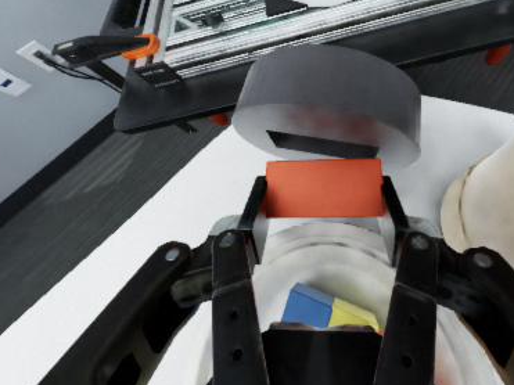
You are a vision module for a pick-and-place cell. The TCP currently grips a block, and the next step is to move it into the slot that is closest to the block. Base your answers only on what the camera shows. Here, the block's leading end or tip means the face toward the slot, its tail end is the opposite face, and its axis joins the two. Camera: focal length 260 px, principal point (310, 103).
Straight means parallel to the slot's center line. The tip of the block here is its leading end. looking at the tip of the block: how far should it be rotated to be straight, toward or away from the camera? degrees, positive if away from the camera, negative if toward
+8°

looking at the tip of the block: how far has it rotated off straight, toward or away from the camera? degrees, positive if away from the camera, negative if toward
-8°

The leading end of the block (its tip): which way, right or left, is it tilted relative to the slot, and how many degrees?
Left, 12°

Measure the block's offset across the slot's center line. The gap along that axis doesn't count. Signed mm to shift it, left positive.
2 mm
